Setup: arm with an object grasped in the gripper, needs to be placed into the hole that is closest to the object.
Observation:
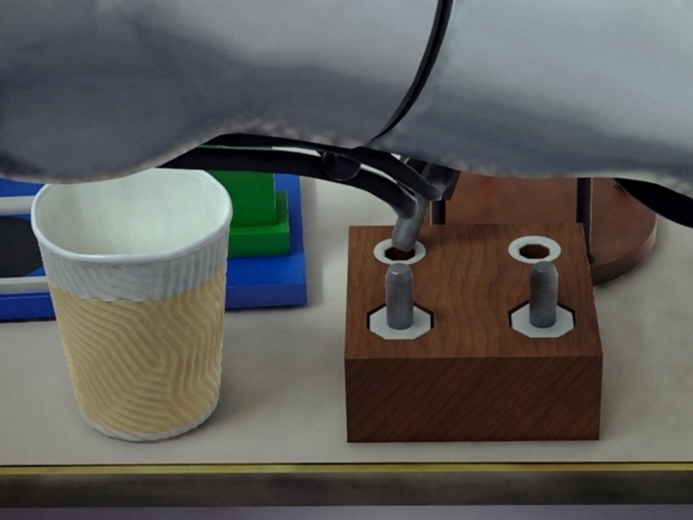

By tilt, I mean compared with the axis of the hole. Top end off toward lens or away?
away

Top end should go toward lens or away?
toward

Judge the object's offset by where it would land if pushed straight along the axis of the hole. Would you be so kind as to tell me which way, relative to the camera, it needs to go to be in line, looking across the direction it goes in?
Away from the camera

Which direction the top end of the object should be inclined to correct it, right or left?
It should be inclined to the left.

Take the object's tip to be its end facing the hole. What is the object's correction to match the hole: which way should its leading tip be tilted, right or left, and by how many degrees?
Right, 21 degrees
